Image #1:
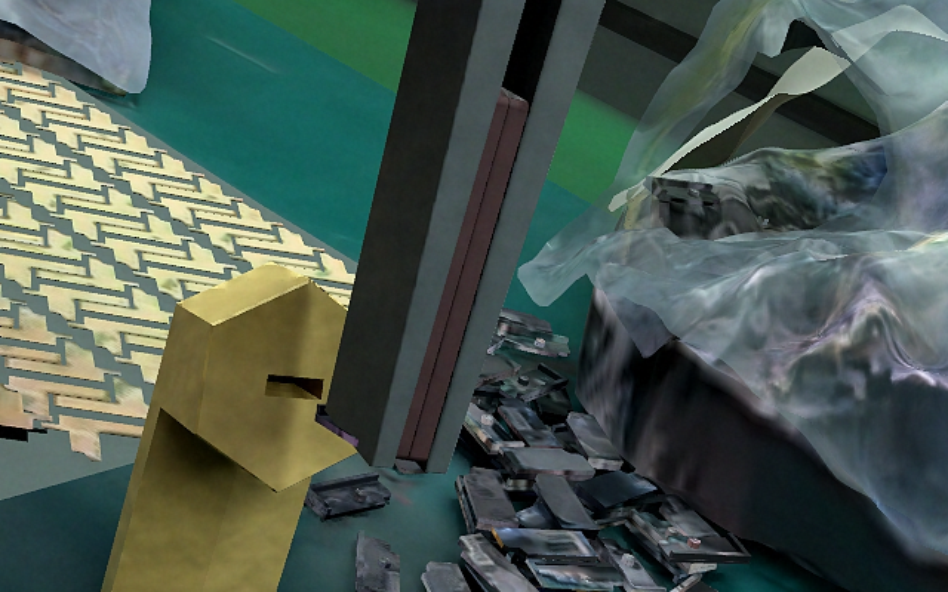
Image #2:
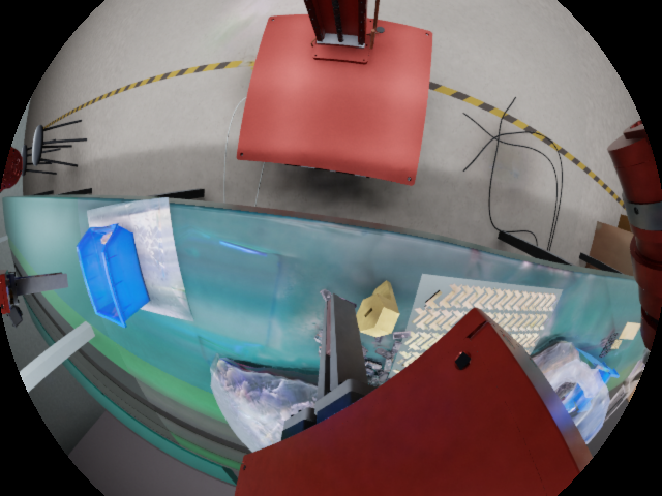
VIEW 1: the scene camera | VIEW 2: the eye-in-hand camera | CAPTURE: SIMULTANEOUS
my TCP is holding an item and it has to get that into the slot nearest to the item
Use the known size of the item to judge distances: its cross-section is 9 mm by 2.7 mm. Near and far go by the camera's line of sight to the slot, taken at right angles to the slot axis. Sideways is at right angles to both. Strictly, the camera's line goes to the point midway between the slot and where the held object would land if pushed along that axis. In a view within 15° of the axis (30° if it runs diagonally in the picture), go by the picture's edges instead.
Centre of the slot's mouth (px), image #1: [294, 387]

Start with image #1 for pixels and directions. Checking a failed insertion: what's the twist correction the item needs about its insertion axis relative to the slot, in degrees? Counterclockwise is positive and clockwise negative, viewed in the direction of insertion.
-4°

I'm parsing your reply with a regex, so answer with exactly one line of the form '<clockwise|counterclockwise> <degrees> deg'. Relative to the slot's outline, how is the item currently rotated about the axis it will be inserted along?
counterclockwise 4 deg
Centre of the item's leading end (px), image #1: [342, 412]
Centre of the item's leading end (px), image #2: [353, 309]
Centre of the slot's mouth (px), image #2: [368, 312]
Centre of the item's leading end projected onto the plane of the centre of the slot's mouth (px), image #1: [309, 391]
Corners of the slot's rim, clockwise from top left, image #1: [267, 374], [324, 379], [321, 400], [264, 395]
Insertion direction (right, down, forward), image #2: [0.81, 0.45, 0.38]

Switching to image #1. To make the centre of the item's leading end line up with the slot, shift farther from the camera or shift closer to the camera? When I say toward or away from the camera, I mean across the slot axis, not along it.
Closer

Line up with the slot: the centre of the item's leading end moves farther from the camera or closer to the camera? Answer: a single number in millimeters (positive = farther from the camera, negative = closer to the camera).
-3
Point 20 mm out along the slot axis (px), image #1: [340, 415]
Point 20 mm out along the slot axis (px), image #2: [350, 304]
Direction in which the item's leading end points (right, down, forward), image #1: [-0.43, -0.16, 0.89]
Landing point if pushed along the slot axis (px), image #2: [366, 314]
